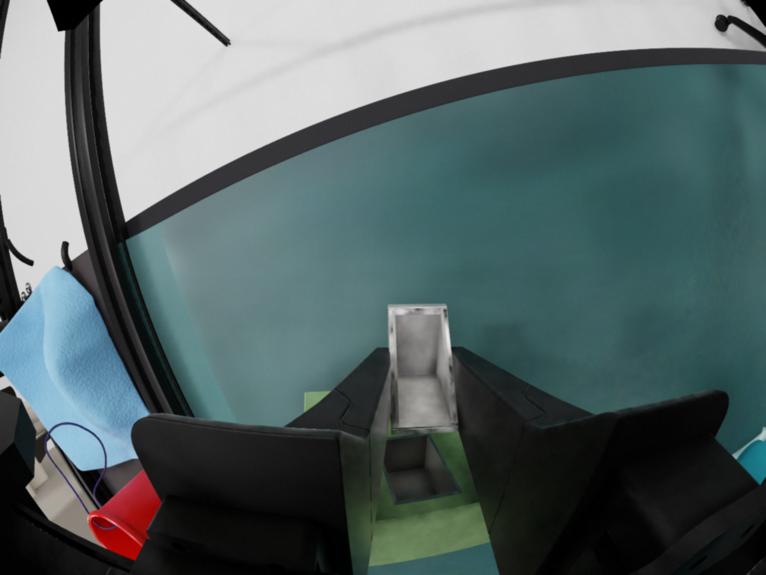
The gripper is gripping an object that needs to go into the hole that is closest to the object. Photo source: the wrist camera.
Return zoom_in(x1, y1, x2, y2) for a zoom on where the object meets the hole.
zoom_in(290, 270, 560, 540)
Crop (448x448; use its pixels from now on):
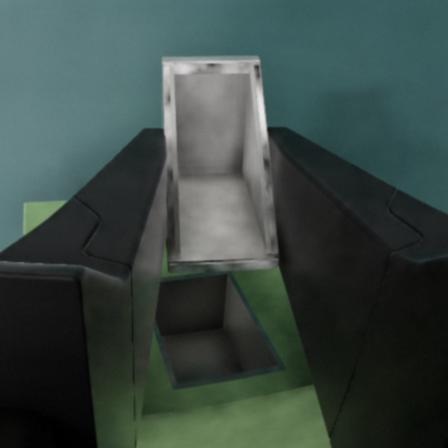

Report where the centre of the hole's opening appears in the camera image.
(205, 322)

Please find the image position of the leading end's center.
(213, 220)

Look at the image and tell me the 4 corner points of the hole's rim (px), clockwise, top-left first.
(144, 283), (227, 273), (278, 364), (176, 382)

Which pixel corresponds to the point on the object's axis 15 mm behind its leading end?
(217, 151)

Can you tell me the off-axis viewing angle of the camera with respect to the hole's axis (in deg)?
51

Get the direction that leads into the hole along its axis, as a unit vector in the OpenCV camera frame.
[-0.01, 0.98, 0.19]

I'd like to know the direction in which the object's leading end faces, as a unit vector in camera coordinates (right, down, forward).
[0.00, 0.96, 0.29]

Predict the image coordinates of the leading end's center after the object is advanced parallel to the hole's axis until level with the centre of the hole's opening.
(207, 315)

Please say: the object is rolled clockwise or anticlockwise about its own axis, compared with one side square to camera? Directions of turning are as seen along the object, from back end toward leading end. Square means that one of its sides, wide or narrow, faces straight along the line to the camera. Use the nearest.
anticlockwise

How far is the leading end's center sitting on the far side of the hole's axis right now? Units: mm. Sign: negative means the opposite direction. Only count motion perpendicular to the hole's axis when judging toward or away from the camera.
2.2

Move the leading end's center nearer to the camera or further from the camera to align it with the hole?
nearer

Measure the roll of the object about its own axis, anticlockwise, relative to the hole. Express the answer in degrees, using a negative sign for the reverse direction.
-10

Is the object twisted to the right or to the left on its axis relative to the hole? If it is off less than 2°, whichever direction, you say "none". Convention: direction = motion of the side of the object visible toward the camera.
left

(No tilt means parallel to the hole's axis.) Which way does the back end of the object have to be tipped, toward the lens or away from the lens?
Away from the lens

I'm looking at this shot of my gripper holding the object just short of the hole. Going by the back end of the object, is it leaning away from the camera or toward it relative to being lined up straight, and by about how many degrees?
Toward the camera, 6°
